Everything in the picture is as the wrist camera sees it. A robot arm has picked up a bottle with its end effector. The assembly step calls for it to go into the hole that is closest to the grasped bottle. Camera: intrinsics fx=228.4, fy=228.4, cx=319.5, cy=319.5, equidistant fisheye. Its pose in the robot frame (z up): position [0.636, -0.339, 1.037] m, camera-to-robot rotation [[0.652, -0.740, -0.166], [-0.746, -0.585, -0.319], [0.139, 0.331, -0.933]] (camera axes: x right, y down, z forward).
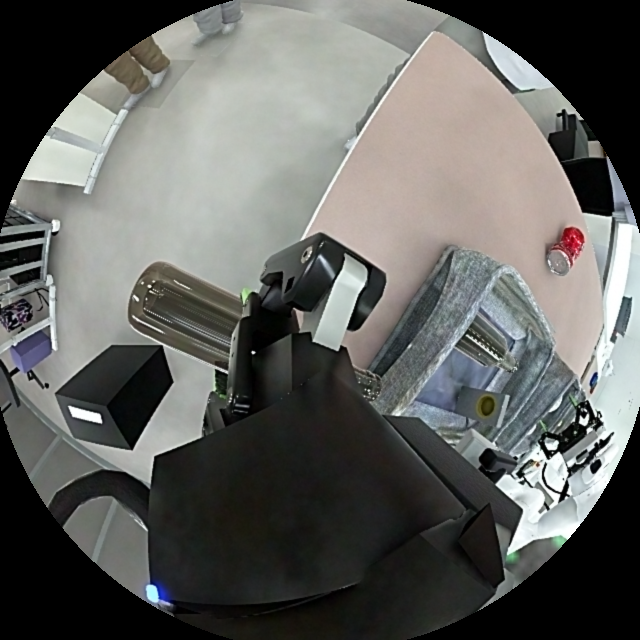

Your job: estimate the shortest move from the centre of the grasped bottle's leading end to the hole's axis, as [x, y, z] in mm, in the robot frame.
[6.0, 1.9, -3.5]

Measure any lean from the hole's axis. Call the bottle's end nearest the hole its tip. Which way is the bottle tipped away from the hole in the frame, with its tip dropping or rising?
dropping

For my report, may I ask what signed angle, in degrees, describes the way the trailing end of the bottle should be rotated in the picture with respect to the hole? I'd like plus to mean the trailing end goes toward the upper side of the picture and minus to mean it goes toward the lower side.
-4°

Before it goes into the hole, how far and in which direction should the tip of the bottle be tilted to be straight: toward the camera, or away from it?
6° toward the camera

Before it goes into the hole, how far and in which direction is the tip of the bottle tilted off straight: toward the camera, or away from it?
6° away from the camera

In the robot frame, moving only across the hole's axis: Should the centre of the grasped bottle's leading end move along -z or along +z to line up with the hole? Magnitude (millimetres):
4 mm -z

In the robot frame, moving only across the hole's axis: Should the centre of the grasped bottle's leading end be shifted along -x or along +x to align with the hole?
+x

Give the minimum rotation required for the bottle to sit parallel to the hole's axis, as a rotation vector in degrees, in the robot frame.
[-3, -1, 6]

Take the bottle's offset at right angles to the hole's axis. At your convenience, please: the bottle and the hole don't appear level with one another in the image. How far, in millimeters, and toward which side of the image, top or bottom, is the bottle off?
Toward the bottom, 7 mm

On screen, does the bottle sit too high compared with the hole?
No

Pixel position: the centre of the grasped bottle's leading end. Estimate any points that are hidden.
(373, 388)

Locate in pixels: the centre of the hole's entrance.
(486, 406)

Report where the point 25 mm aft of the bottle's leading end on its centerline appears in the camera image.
(350, 381)

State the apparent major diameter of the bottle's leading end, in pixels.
29

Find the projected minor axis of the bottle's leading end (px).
18

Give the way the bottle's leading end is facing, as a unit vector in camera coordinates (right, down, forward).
[0.85, 0.40, 0.33]

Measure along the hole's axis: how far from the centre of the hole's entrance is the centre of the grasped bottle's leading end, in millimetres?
Unclear at this size: roughly 191 to 227 mm. A closer look would help.

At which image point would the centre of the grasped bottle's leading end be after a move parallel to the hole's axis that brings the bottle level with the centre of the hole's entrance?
(484, 411)

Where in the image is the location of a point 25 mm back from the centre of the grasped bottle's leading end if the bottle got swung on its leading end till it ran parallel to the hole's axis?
(348, 382)
